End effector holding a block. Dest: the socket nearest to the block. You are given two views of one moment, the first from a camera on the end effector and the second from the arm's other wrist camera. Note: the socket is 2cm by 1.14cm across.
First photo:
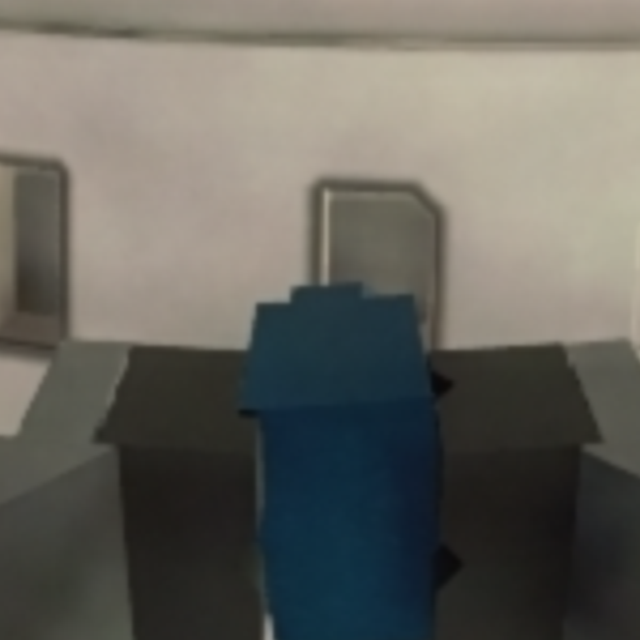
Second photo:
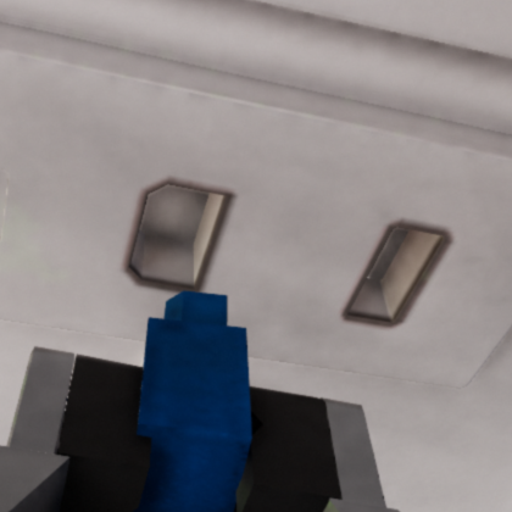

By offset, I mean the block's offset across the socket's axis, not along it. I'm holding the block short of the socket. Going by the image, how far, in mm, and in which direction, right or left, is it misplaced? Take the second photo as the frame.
2.0 mm, right
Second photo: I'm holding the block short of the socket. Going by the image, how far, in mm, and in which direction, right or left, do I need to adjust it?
2.0 mm, left
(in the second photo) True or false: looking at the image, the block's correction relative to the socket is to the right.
False
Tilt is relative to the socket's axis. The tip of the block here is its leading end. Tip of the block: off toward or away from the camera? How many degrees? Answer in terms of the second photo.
Away, 6°
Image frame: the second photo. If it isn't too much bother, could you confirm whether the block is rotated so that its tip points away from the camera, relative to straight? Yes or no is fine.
Yes
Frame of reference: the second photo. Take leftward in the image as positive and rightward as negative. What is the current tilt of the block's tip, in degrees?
-2°
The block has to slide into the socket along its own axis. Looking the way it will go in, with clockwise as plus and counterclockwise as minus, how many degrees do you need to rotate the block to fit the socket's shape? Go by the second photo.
+6°
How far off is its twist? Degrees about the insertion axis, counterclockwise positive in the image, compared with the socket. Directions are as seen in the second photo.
+6
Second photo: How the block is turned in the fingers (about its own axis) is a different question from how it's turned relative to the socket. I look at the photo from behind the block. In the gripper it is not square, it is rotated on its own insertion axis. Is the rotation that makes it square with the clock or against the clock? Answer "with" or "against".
with
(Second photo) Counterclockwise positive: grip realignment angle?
-5°
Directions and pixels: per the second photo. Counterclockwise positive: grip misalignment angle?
+5°
